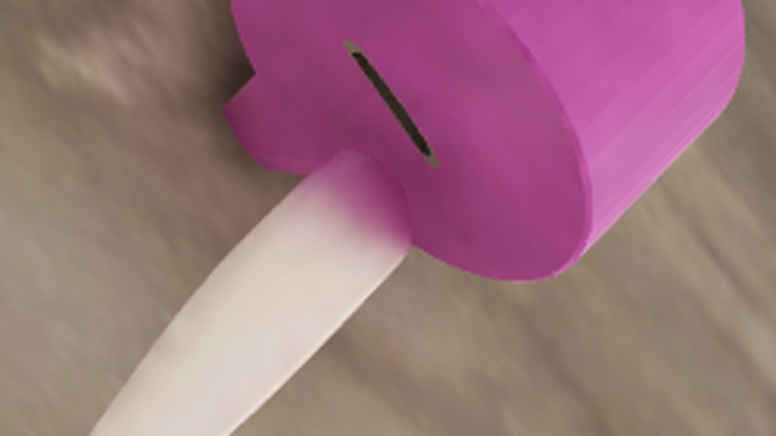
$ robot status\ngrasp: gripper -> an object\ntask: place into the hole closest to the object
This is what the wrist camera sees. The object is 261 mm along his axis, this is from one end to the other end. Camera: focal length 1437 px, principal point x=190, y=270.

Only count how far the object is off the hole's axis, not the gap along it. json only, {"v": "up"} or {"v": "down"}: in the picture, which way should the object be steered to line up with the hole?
{"v": "up"}

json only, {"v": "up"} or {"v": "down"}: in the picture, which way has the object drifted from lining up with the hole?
{"v": "down"}

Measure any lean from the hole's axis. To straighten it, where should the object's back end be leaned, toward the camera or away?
It should be leaned away from the camera.

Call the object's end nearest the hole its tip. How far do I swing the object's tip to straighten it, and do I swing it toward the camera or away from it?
13.4°, toward the camera
